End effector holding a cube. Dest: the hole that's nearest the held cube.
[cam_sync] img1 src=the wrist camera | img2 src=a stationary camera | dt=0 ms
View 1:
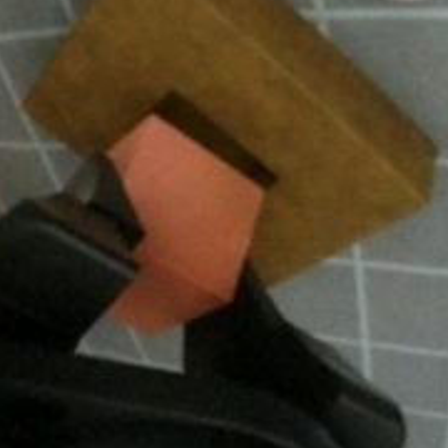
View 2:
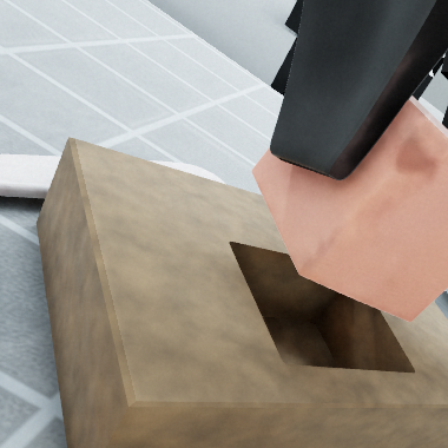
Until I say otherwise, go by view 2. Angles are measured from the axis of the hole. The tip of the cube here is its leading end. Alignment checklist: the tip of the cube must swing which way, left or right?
right
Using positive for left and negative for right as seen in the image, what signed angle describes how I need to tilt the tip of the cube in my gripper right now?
-8.0°
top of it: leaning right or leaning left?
right
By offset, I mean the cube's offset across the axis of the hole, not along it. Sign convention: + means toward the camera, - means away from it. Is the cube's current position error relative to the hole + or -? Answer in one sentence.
The error is -.
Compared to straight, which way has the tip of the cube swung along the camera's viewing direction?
Toward the camera
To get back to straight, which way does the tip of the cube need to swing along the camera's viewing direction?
Away from the camera
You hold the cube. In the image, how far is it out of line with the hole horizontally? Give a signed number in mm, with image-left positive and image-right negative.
+6 mm
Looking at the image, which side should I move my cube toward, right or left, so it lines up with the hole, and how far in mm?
Right, 6 mm
